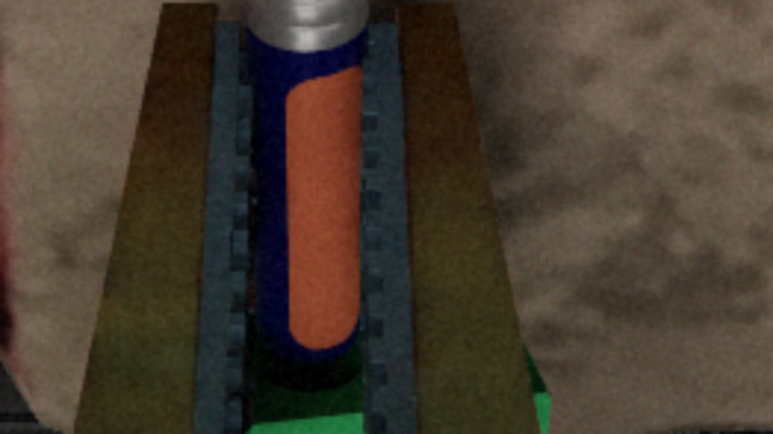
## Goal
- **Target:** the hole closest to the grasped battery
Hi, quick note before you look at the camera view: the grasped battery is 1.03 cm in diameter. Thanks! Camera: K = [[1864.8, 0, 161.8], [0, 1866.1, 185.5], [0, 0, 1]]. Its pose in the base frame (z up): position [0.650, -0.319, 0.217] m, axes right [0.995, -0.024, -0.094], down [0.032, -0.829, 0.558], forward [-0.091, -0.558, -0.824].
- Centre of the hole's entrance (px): (307, 354)
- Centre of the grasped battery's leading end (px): (309, 327)
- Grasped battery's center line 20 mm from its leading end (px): (307, 176)
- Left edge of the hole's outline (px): (248, 352)
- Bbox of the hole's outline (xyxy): [249, 317, 365, 392]
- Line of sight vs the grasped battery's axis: 42°
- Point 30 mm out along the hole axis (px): (314, 86)
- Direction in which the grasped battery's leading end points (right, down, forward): [0.06, 0.73, 0.68]
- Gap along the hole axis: 2 mm
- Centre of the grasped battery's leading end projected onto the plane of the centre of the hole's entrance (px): (308, 340)
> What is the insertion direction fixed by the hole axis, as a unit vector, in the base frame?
[0.00, -1.00, 0.00]
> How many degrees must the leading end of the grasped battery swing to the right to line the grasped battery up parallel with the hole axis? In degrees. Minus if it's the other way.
-1
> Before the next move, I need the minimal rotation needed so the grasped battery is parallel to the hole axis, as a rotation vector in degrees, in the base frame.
[-9, 0, -1]
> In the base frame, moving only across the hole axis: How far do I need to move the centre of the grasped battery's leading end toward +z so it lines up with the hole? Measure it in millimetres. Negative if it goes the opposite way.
2
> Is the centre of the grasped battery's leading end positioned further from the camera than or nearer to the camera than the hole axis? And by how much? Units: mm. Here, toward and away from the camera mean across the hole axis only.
2 mm further
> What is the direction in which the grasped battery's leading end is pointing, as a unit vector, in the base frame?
[0.02, -0.99, -0.16]
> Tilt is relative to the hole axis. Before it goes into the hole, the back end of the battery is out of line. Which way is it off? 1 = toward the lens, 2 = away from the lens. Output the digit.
1
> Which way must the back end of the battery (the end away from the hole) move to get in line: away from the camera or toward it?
Away from the camera
